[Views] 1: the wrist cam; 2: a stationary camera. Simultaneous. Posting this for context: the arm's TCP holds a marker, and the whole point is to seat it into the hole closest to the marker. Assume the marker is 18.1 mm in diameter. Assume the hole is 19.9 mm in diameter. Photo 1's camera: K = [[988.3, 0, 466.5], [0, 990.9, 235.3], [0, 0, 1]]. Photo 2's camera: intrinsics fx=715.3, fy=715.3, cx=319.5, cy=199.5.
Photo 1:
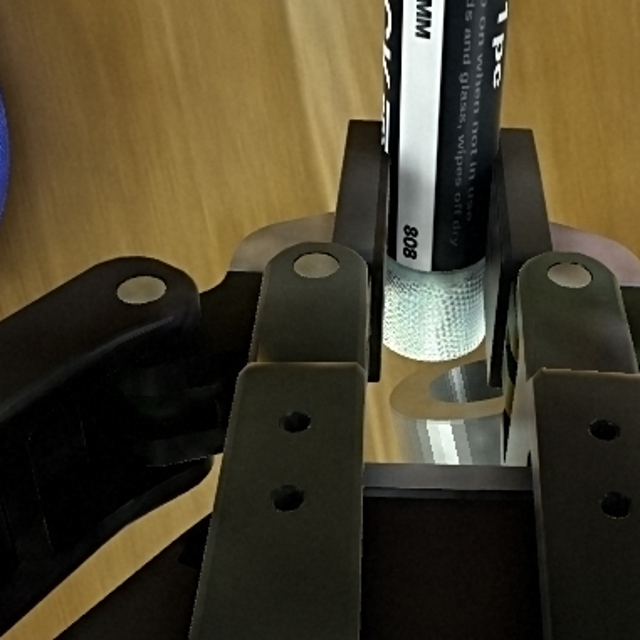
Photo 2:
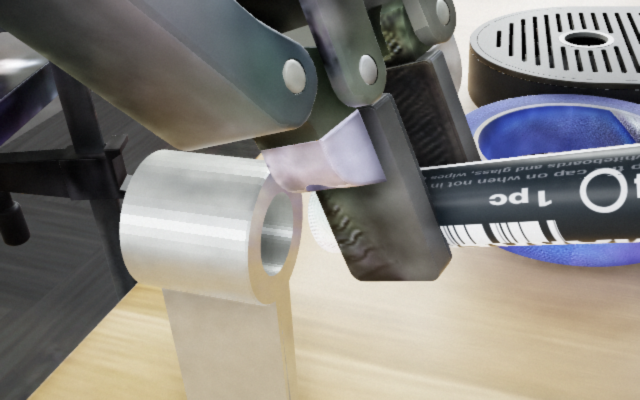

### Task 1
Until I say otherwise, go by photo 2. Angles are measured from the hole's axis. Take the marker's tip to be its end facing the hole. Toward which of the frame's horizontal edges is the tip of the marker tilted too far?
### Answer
Toward the bottom edge
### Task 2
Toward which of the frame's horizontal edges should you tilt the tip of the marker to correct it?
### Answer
Toward the top edge
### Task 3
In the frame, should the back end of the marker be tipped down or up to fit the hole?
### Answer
down
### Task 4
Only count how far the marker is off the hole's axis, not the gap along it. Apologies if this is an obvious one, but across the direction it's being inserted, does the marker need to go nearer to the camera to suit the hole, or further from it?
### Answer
nearer
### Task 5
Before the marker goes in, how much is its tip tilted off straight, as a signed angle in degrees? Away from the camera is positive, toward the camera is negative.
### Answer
+24°
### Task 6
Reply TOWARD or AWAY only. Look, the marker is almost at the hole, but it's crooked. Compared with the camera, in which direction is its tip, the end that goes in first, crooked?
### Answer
AWAY
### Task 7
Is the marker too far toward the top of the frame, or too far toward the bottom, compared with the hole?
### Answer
Too far toward the top
